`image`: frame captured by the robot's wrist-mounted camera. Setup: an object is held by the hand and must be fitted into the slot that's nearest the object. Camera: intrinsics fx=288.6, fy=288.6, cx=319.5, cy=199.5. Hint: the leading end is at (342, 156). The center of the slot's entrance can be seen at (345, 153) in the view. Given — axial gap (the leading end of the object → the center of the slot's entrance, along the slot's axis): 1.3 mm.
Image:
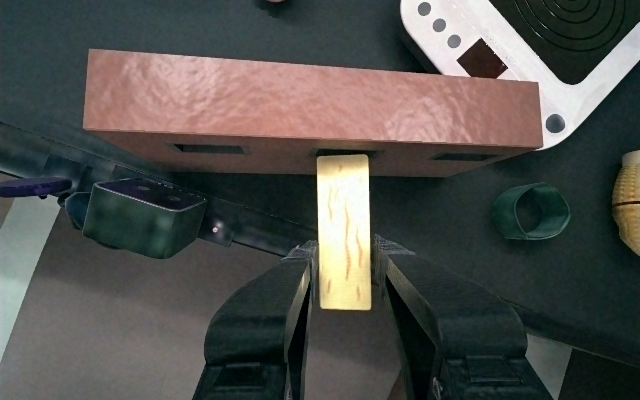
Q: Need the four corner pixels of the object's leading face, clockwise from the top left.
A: (316, 156), (368, 153), (367, 156), (319, 158)
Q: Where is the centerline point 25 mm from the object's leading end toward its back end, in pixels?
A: (343, 206)
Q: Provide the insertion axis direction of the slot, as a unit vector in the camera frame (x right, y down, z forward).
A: [0.00, -1.00, 0.10]
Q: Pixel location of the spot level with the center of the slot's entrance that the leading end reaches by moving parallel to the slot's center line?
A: (342, 153)
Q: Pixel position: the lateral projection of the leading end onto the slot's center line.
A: (345, 156)
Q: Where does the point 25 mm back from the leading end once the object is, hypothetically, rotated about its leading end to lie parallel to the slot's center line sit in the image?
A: (343, 205)
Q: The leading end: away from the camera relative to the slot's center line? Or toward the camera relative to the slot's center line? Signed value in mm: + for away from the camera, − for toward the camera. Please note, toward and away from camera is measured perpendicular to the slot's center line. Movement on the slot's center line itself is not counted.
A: 0.2
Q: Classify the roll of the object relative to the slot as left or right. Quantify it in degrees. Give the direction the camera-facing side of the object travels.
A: left, 16°
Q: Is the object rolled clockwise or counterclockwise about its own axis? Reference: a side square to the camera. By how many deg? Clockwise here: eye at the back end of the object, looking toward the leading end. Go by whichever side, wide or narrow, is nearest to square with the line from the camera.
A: counterclockwise, 3°
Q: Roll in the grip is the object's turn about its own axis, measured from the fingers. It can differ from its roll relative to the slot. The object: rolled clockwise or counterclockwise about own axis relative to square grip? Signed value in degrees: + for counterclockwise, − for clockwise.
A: 6
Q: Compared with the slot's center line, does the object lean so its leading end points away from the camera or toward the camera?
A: toward
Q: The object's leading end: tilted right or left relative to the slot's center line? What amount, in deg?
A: 0°
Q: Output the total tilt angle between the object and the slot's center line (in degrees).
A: 5°
